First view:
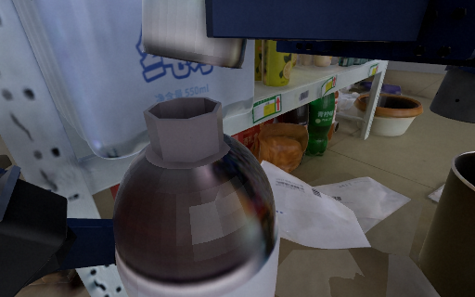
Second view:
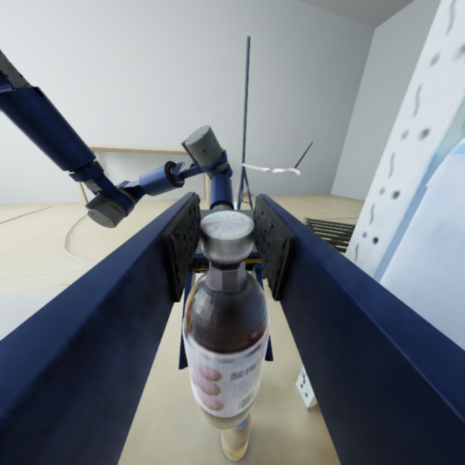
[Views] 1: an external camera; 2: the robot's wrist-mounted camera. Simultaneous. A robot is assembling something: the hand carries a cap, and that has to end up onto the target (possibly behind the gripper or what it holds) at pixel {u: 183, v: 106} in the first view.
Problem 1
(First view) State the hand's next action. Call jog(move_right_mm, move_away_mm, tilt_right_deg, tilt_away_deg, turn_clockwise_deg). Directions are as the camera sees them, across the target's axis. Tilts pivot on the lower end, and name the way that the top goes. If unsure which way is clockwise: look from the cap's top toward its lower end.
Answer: jog(-5.5, -2.0, -12, -4, 0)

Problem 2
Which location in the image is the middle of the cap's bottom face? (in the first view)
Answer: [194, 60]

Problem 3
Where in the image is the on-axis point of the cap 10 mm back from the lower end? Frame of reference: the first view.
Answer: [197, 25]

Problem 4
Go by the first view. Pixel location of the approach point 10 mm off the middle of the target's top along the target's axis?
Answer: [179, 77]

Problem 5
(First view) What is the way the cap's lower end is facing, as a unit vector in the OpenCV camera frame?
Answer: [-0.16, 0.91, 0.37]

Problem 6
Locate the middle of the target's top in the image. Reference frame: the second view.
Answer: [226, 260]

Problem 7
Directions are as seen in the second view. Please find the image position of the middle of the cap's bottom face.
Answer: [227, 246]

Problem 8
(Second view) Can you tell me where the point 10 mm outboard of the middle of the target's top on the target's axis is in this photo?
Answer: [226, 248]

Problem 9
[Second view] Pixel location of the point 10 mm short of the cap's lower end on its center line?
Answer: [227, 233]

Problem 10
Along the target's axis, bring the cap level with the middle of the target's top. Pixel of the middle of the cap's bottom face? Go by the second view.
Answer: [226, 265]

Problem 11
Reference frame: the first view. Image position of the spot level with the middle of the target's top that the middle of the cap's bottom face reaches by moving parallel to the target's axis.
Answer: [199, 103]

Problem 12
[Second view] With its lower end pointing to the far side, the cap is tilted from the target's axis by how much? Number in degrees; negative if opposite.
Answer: +12.5

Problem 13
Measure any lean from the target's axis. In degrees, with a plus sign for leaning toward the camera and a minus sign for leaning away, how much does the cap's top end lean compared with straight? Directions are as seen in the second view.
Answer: +12.5°
